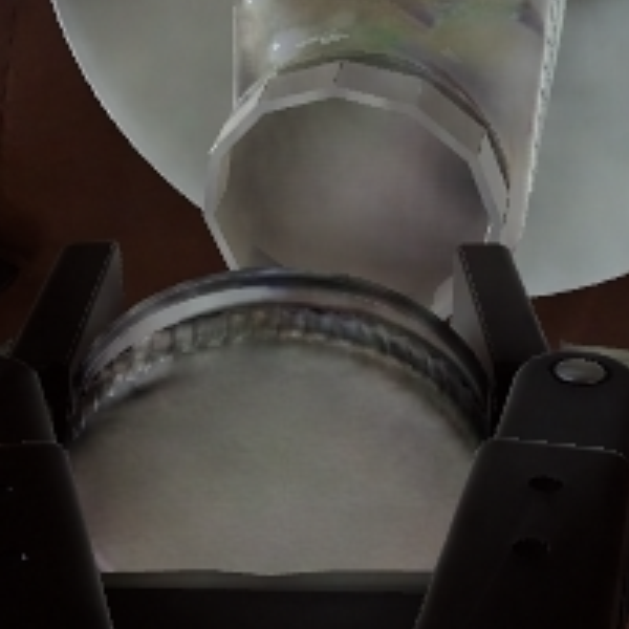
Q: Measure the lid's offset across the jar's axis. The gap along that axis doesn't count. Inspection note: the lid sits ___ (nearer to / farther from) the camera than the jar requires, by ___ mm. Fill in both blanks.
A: Nearer to, 2 mm
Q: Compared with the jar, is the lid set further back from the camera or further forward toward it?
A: Further forward
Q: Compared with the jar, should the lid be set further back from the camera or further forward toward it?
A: Further back
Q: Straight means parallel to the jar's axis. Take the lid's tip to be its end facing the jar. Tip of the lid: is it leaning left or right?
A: Left.
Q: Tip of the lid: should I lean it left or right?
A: Right.
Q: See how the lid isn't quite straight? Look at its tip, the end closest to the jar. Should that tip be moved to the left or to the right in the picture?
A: Right
